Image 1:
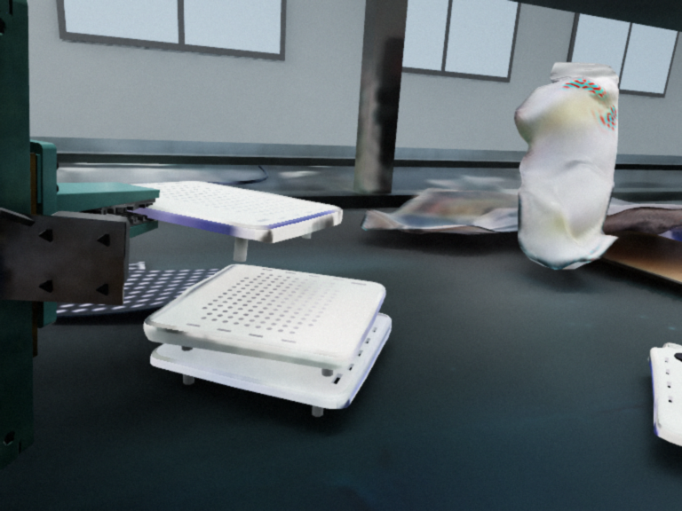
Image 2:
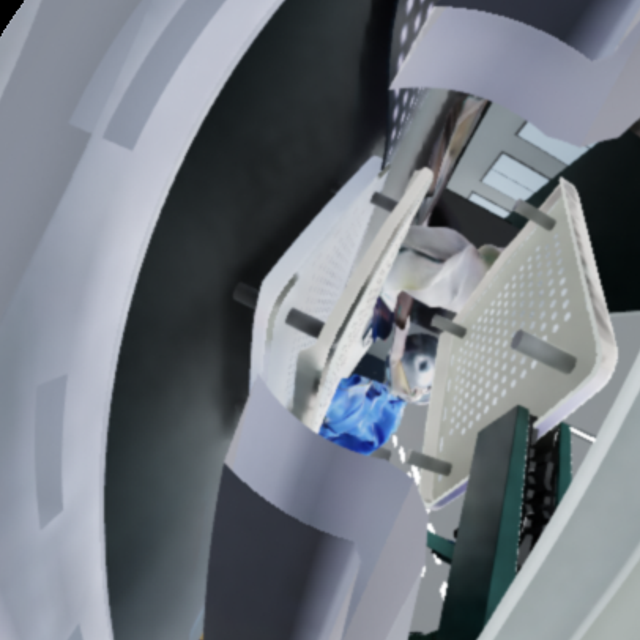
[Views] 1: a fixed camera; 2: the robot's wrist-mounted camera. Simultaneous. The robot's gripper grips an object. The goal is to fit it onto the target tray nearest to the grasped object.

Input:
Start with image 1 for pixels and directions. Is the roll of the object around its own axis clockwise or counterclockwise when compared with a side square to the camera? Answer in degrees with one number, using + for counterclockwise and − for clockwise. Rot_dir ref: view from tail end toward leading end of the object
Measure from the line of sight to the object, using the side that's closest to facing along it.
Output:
-32

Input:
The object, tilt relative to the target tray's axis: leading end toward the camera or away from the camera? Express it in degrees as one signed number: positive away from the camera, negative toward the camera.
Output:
-2

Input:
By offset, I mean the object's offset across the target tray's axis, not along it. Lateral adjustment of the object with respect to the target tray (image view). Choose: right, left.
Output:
Right

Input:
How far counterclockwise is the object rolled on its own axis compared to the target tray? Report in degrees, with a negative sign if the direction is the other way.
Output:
-6

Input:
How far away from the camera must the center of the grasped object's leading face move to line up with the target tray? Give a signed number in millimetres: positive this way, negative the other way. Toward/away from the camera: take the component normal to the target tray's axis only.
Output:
-7.1

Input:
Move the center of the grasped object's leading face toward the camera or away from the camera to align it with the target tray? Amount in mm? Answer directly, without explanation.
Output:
toward, 7.1 mm

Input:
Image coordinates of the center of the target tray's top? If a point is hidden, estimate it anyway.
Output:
(277, 299)

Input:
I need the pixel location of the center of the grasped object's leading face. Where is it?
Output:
(217, 234)

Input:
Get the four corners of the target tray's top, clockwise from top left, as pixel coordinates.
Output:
(132, 320), (229, 261), (388, 282), (352, 357)

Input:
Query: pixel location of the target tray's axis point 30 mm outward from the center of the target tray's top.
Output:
(278, 252)

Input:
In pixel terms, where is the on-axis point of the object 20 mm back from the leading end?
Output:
(219, 201)

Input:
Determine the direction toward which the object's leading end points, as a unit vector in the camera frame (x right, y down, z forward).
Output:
[-0.14, 0.97, 0.22]

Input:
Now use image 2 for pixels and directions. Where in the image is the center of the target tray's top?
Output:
(360, 322)

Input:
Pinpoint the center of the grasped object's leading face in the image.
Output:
(461, 326)

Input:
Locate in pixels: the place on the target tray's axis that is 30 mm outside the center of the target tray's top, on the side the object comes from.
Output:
(417, 348)

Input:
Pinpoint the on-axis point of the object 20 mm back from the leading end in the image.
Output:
(503, 345)

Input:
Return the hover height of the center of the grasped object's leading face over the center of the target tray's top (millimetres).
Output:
39.2 mm

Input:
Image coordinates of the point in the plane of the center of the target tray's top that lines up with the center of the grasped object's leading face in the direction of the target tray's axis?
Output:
(373, 284)

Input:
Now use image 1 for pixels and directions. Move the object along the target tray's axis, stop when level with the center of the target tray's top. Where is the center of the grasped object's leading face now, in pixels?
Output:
(217, 295)

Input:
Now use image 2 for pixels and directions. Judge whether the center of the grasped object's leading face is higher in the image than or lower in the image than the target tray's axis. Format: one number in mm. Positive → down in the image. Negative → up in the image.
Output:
-17.1

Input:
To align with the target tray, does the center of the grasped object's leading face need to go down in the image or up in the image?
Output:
down
